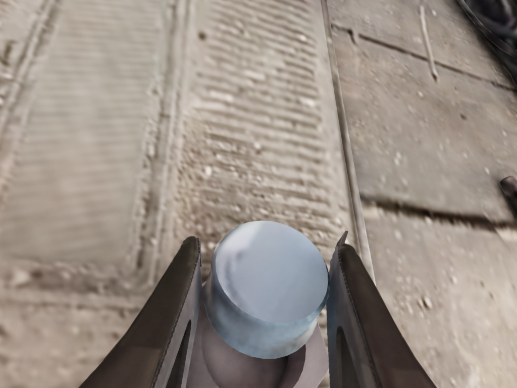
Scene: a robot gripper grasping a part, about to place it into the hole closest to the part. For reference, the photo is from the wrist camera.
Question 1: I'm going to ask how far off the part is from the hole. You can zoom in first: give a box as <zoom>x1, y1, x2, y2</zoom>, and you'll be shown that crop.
<zoom>120, 158, 350, 388</zoom>
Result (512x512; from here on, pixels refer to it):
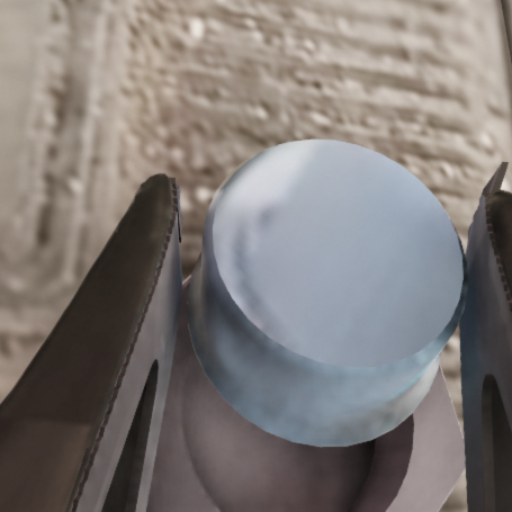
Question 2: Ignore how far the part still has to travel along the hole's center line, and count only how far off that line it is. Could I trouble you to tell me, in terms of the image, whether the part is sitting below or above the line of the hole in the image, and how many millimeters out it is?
Above, 11 mm
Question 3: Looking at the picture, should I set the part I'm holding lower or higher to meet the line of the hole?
lower
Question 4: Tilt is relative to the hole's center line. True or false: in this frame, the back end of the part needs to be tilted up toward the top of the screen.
False
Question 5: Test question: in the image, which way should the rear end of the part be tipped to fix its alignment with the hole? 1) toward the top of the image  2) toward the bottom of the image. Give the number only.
2
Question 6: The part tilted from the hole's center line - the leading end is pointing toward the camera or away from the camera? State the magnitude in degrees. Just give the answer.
Away, 6.1°
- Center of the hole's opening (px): [302, 409]
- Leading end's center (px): [315, 314]
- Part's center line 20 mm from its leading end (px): [349, 243]
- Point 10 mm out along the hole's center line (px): [331, 402]
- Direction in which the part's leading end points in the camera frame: [-0.19, 0.63, 0.76]
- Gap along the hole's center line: 14 mm
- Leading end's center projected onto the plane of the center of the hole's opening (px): [279, 332]
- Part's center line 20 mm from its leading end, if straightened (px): [383, 281]
